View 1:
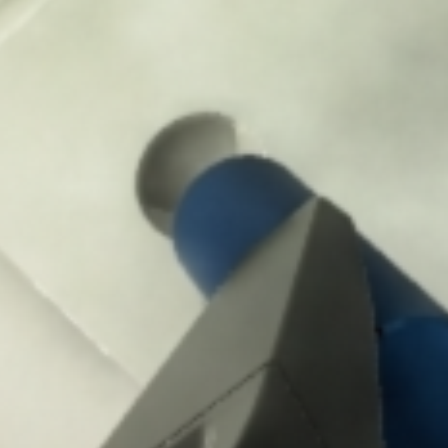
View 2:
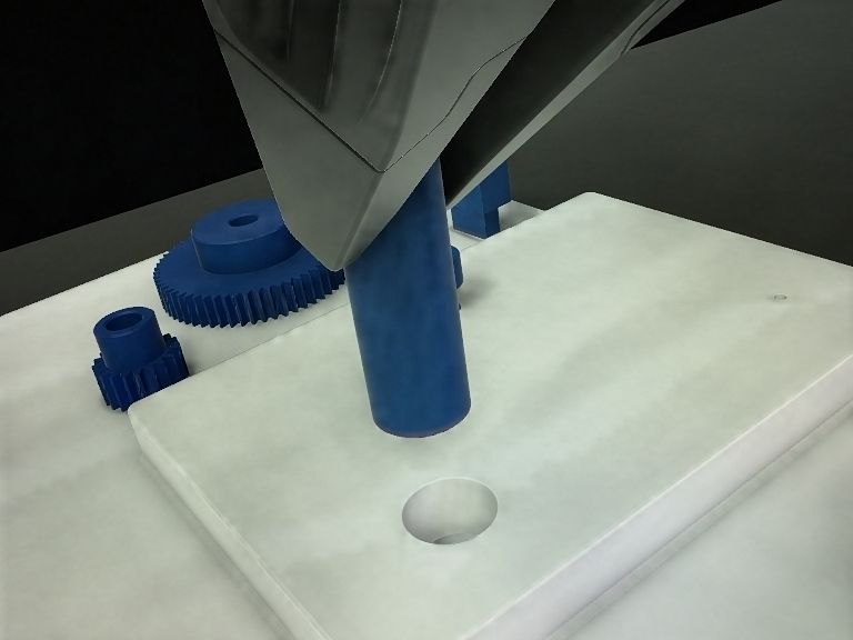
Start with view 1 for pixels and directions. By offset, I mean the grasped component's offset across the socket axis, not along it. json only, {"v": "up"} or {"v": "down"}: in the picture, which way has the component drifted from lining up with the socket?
{"v": "up"}
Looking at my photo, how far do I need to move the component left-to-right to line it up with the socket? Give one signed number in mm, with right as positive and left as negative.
+1.3 mm
